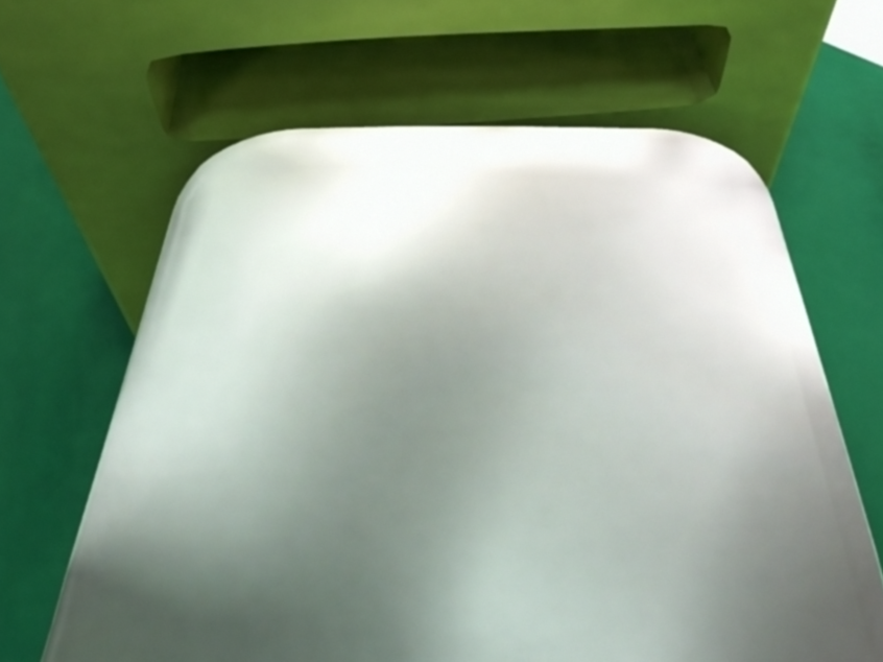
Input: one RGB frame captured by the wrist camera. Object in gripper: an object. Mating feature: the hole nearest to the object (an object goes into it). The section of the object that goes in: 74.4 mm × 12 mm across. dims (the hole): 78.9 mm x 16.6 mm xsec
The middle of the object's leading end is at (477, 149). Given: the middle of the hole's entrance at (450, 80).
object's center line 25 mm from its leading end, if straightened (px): (500, 302)
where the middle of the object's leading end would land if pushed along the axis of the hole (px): (470, 105)
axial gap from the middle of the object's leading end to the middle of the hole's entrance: 8.7 mm
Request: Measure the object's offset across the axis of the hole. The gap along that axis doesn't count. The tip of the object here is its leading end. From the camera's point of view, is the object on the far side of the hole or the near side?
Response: The far side
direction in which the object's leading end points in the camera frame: [-0.05, -0.73, 0.69]
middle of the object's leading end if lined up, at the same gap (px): (456, 124)
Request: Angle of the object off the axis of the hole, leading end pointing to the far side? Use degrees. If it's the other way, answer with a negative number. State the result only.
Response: 1
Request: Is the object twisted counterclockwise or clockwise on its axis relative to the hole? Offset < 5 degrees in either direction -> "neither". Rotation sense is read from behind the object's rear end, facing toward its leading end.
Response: neither
